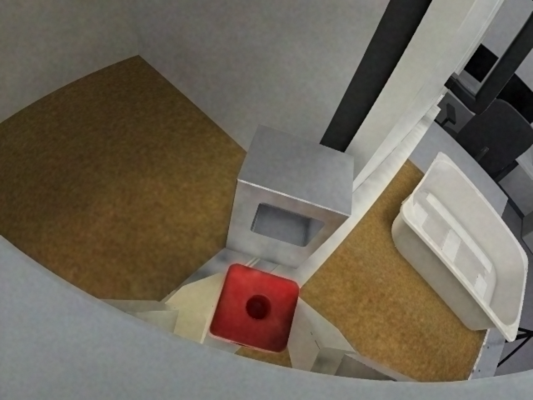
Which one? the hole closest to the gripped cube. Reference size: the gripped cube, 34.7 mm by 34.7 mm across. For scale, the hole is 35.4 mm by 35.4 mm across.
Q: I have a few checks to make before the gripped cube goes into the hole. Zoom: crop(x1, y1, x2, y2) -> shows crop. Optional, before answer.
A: crop(170, 170, 370, 370)
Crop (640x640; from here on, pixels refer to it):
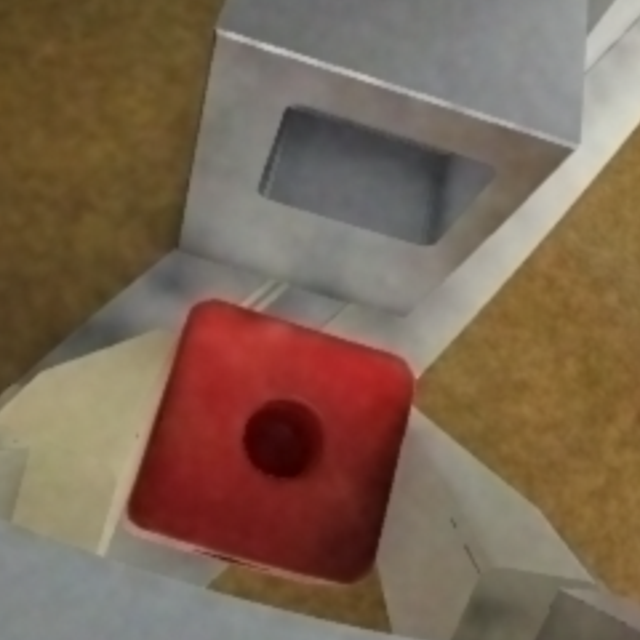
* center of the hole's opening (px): [368, 183]
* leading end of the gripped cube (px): [288, 352]
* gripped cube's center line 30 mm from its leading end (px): [238, 531]
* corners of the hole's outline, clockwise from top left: [288, 100], [502, 168], [431, 248], [255, 195]
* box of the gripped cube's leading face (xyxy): [177, 287, 423, 401]
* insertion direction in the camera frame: [0.23, -0.80, 0.55]
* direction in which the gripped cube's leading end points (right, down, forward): [0.24, -0.80, 0.55]
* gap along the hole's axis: 31.5 mm
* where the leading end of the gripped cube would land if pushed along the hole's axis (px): [331, 184]
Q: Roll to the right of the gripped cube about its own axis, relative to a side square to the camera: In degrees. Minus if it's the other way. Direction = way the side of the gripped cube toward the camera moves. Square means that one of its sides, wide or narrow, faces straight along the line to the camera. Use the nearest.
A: +8
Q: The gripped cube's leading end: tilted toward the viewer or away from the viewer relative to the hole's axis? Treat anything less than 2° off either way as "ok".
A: ok
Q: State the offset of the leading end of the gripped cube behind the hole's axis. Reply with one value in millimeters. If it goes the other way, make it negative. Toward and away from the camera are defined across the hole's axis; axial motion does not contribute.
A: +3.7
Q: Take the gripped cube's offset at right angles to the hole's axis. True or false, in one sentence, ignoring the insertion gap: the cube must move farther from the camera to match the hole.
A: False, it must not move farther from the camera.
